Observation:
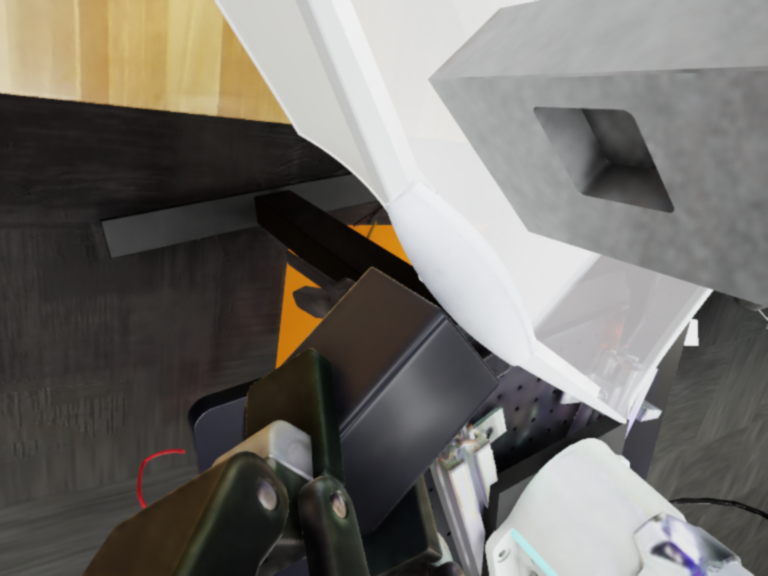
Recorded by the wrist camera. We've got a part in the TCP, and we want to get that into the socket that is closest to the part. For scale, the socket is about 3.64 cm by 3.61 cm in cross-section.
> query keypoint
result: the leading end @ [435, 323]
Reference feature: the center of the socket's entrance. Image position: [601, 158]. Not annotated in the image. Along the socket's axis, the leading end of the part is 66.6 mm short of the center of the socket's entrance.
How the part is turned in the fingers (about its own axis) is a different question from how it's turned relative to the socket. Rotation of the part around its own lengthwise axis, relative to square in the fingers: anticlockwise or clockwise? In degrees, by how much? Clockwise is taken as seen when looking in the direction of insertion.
Clockwise, 2.4°

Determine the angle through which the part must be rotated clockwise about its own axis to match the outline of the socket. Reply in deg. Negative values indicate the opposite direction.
-5.6

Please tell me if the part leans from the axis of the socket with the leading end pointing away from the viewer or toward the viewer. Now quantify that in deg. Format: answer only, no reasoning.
Away, 1.4°

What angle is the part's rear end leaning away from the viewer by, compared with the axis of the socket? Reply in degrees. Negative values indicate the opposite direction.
-1.4

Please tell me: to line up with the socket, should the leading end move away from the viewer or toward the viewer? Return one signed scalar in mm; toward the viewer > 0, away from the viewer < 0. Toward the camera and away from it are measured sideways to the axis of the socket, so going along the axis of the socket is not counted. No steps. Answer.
1.8

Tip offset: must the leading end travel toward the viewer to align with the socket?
Yes

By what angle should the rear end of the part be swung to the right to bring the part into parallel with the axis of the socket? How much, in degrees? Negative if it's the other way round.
-0.1
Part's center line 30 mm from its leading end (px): [360, 405]
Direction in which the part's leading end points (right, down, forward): [0.68, -0.72, 0.13]
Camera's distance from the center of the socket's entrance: 17.6 cm
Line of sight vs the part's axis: 81.5°
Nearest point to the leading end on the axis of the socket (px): [444, 330]
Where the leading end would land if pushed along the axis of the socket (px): [589, 153]
